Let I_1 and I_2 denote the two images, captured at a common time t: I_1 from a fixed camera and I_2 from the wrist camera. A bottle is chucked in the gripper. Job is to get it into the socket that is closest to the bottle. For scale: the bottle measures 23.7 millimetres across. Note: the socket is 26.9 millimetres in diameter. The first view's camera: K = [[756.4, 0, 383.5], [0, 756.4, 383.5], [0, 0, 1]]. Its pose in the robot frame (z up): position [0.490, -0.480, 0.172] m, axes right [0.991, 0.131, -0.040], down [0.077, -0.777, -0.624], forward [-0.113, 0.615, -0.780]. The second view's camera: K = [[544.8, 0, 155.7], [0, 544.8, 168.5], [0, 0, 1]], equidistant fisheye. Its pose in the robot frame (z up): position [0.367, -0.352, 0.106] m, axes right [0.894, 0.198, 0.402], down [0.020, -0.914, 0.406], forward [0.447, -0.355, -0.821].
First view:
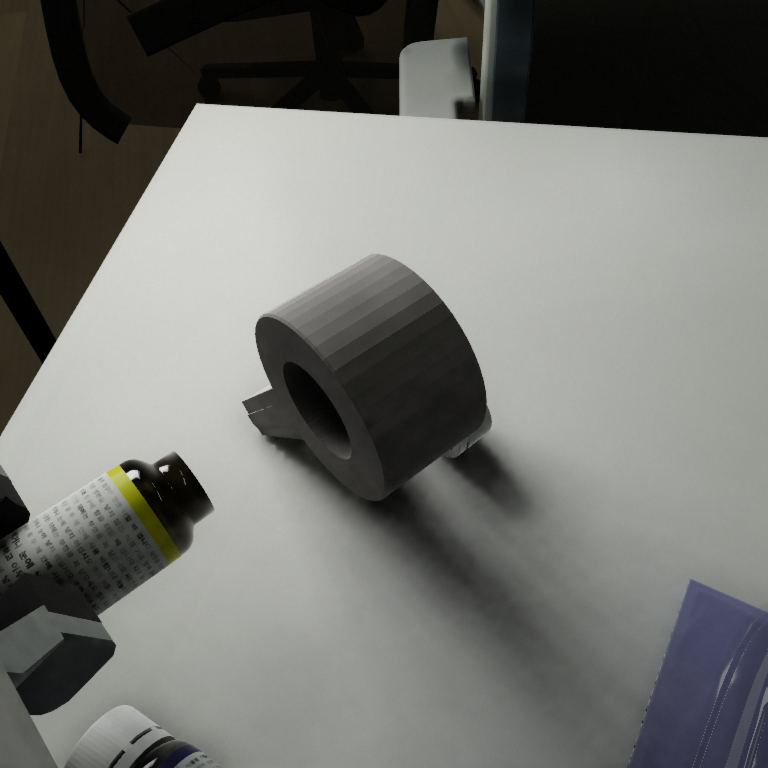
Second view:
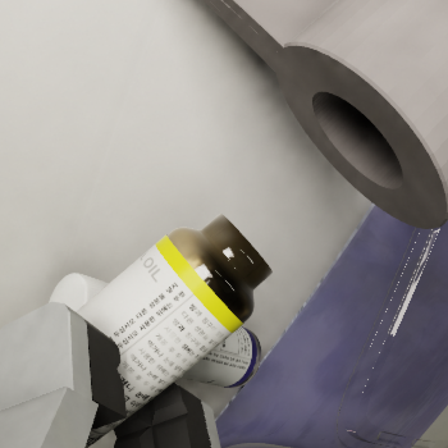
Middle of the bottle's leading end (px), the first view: x=193, y=481
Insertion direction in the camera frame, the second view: [0.76, -0.65, 0.05]
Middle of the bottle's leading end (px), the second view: x=246, y=242
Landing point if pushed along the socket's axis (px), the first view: x=312, y=404
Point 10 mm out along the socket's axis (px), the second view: x=324, y=172
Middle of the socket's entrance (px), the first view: x=316, y=411
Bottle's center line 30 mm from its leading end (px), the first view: x=67, y=565
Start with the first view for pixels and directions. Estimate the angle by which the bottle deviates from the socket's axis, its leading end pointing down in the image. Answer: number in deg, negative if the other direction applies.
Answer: -1
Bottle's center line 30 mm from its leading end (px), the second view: x=133, y=339
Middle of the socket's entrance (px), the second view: x=356, y=141
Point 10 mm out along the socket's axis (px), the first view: x=281, y=434
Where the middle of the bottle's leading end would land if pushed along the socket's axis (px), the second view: x=358, y=139
